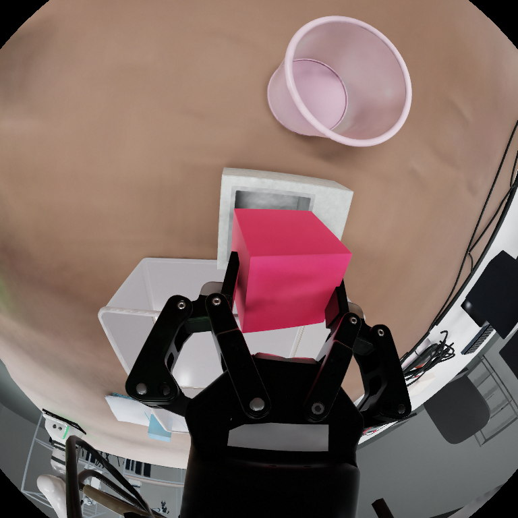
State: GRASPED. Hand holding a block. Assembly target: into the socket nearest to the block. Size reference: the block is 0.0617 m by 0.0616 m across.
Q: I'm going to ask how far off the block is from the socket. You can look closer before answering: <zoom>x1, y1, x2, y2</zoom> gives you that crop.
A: <zoom>180, 170, 340, 330</zoom>
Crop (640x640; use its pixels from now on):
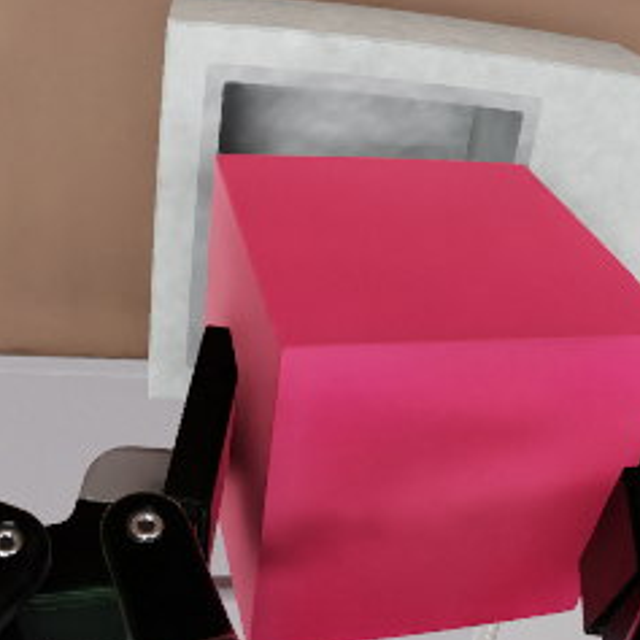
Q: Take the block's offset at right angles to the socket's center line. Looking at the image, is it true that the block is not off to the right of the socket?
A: Yes
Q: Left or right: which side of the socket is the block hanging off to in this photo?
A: left
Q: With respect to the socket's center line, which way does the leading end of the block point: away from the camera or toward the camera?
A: toward
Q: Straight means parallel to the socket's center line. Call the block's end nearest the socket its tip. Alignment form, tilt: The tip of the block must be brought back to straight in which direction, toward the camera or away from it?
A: The tip must be brought back 7° away from the camera.
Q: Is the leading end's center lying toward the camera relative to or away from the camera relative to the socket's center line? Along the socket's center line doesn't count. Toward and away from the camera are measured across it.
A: away
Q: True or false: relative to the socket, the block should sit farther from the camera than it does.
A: False
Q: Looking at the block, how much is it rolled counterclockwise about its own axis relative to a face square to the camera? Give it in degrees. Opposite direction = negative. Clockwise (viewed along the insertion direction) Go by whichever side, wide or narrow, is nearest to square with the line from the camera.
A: -30
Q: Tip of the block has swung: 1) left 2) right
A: 1
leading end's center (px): (356, 296)
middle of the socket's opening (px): (358, 236)
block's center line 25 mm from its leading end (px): (391, 368)
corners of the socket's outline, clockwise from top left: (223, 81), (524, 111), (468, 368), (202, 355)
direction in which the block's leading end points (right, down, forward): [-0.22, -0.57, 0.79]
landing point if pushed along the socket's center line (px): (342, 256)
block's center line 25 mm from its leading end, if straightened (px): (376, 359)
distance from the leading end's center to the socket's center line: 0.57 cm
